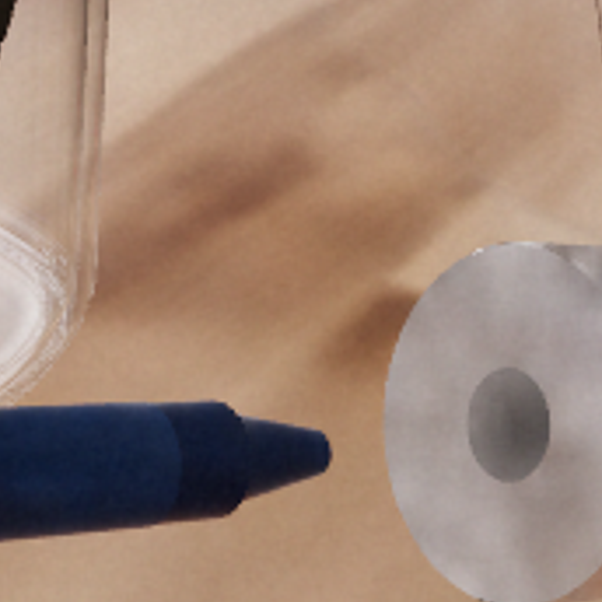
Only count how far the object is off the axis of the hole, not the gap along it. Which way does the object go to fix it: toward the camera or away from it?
Toward the camera, 0.9 mm.

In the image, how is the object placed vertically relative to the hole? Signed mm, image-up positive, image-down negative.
-1.4 mm
